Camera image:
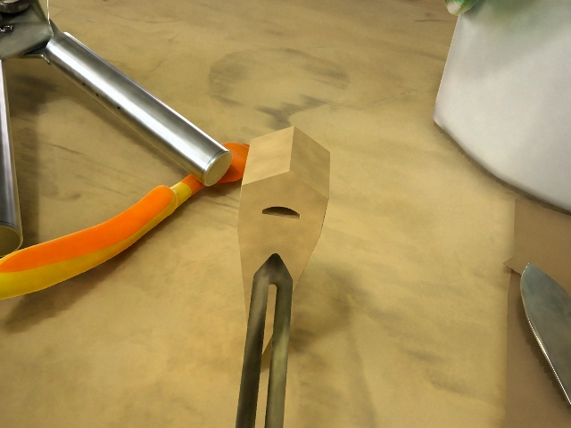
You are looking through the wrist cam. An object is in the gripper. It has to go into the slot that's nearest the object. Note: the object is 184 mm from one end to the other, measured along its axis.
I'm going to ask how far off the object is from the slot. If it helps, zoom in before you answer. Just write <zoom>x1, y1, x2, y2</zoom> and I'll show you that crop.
<zoom>190, 170, 390, 370</zoom>
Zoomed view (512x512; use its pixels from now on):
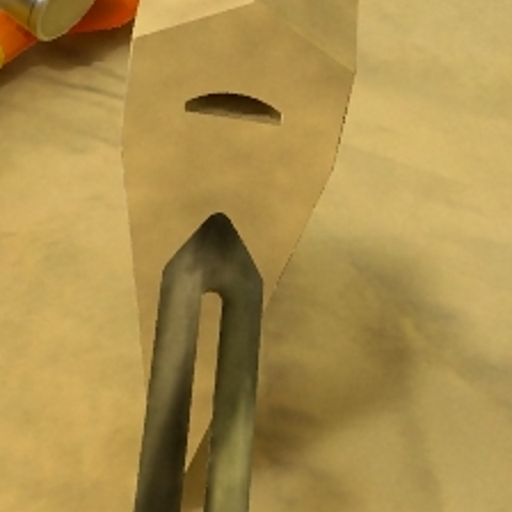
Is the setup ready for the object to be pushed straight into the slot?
Not yet. Tilt the object's tail end 12 degrees closer to the camera, pivoting on its leading end. Then slide it straight in.
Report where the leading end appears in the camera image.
[220, 214]
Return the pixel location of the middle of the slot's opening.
[235, 106]
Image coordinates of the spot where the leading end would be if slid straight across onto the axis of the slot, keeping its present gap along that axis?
[222, 212]
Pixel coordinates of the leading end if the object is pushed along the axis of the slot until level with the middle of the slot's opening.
[232, 108]
